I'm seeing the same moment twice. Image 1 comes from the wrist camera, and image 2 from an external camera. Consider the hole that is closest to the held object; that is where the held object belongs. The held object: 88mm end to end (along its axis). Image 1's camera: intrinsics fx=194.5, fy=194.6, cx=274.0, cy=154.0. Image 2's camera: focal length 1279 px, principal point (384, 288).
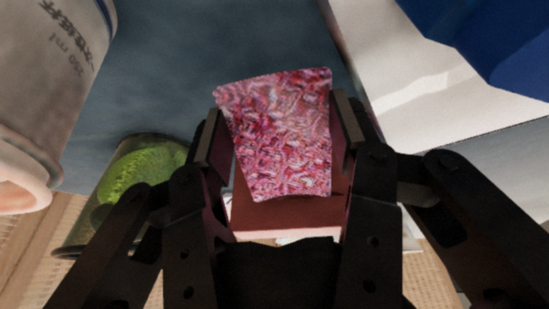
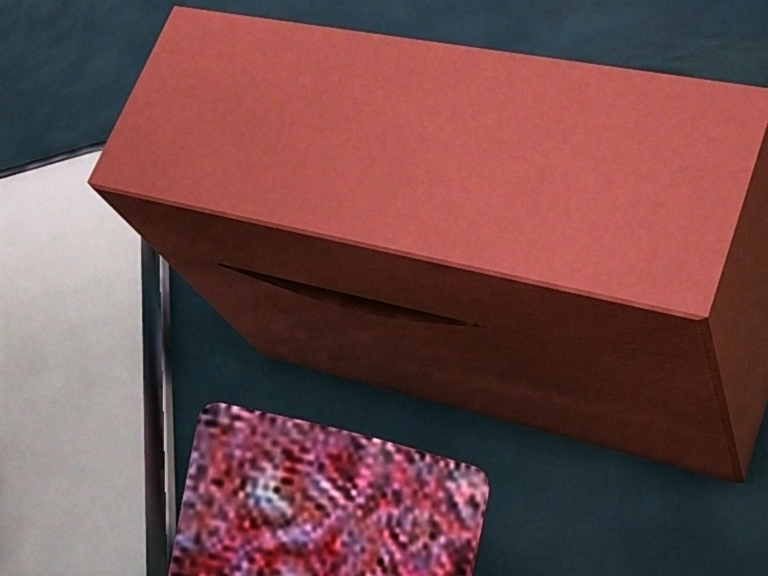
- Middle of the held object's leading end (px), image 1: (291, 197)
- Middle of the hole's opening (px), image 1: (309, 193)
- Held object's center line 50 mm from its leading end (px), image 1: (281, 142)
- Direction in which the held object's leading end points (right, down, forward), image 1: [0.17, 0.77, 0.61]
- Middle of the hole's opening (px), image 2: (352, 302)
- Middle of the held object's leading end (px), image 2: (347, 432)
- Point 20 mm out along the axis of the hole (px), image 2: (314, 398)
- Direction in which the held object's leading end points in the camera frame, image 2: [0.19, -0.98, 0.01]
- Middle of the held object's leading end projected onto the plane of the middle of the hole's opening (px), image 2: (402, 292)
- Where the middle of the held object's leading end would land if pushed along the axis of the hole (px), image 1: (293, 207)
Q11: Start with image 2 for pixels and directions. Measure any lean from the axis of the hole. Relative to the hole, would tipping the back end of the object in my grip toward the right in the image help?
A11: No
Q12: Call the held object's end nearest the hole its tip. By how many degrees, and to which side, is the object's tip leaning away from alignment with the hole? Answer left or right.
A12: 11 degrees, left
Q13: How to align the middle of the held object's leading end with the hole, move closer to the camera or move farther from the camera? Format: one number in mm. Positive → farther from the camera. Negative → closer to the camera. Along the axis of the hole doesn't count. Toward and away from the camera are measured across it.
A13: 17.0
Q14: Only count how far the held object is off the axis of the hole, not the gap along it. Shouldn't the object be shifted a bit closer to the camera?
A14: No
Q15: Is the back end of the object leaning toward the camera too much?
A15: No
